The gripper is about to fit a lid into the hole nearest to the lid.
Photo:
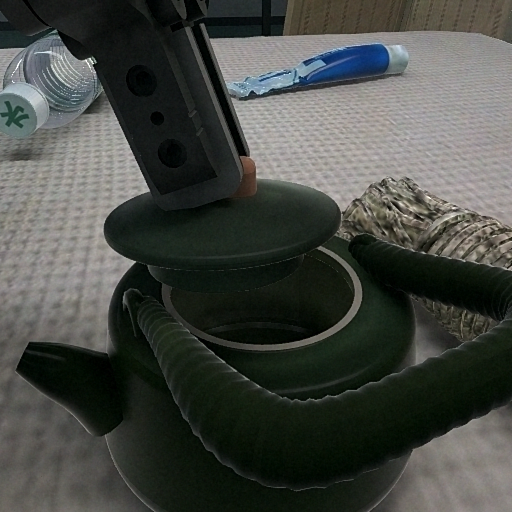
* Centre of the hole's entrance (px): (261, 283)
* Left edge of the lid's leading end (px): (148, 260)

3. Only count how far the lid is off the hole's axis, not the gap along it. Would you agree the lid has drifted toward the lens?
Yes

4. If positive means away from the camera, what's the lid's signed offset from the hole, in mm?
-2.3 mm
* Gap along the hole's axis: 10.2 mm

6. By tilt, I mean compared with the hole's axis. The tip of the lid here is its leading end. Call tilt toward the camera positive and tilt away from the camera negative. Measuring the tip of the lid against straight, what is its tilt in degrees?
+8°
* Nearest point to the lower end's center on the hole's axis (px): (262, 252)
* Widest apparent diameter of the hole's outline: 185 px
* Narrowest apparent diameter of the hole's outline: 105 px
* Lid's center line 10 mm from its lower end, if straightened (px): (225, 224)
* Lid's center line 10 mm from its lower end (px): (223, 222)
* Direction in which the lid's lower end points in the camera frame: [0.04, 0.91, 0.41]
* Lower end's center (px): (226, 257)
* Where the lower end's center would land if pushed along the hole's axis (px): (226, 288)
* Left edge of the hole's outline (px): (169, 283)

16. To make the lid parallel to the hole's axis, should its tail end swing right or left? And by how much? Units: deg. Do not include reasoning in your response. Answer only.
3° right

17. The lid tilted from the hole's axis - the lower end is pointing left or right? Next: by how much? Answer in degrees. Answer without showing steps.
3° right
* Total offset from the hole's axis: 10.1 mm
